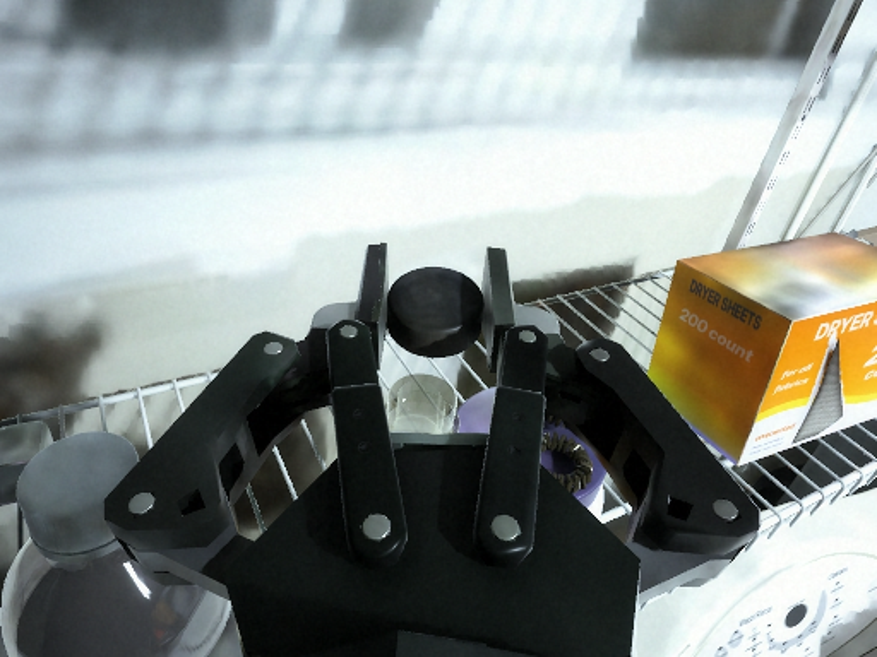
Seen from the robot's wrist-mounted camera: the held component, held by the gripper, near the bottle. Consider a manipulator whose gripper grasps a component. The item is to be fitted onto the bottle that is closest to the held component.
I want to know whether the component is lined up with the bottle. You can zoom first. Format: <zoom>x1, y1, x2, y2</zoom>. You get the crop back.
<zoom>340, 280, 530, 470</zoom>
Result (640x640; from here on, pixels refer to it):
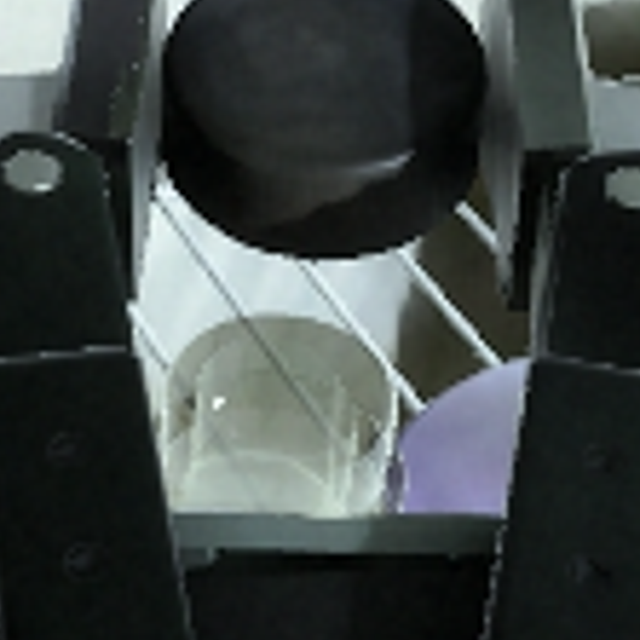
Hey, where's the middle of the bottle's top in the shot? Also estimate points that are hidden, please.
(283, 384)
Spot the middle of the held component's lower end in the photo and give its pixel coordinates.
(320, 142)
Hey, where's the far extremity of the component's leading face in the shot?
(334, 34)
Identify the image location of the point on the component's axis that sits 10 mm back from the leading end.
(324, 65)
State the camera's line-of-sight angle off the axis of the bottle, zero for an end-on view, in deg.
47°
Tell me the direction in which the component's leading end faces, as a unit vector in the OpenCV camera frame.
[-0.04, 0.69, 0.72]
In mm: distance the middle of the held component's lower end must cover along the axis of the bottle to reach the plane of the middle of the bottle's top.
33.2 mm
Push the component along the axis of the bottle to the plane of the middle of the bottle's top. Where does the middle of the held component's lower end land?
(284, 397)
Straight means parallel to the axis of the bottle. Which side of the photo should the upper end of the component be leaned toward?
The right.
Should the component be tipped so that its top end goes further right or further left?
right
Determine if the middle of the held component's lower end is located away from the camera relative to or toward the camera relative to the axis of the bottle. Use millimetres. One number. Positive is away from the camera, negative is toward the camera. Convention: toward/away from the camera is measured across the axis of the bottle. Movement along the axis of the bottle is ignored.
-2.0
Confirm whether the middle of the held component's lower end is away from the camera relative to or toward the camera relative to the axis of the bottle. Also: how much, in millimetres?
toward, 2.0 mm
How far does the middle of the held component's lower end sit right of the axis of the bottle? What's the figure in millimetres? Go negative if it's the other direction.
0.2
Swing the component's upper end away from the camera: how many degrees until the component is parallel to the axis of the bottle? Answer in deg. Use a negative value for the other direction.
10
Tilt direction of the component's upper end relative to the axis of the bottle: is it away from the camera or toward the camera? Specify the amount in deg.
toward, 10°
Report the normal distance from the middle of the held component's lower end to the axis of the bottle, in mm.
2.0 mm
